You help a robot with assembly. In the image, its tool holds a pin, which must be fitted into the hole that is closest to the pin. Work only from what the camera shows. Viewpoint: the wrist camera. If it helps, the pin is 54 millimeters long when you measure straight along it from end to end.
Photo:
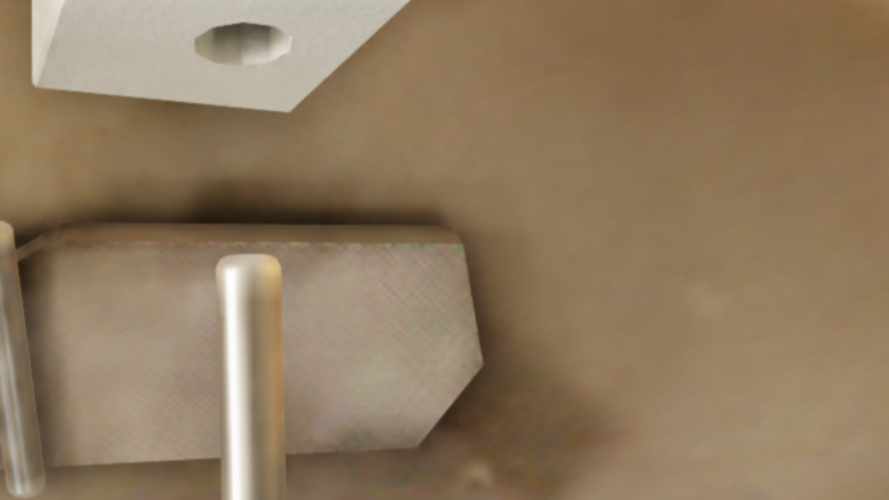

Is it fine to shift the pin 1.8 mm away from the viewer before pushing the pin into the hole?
Not yet. That move goes the wrong way. Swing the pin's back end 7.5 degrees toward the viewer, pivoting on its leading end. Move the pin 1.8 mm toward the viewer. Then guide it straight in.
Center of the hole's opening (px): [242, 45]
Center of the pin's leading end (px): [247, 255]
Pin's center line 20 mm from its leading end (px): [252, 438]
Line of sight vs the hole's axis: 66.5 degrees
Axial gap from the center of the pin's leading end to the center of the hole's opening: 22.8 mm
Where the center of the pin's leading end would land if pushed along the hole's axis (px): [242, 52]
